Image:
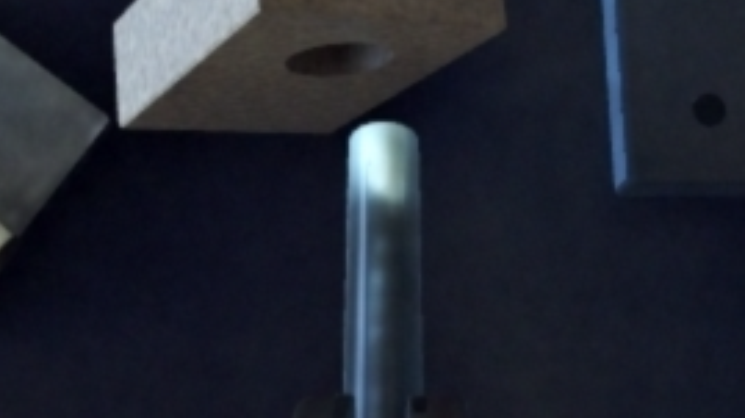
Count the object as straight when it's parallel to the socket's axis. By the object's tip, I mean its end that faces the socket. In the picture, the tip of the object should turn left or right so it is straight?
left
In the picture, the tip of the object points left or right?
right
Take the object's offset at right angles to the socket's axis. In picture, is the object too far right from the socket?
Yes
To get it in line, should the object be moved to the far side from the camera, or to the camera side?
To the camera side, 2 mm.
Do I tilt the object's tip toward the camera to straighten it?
Yes.
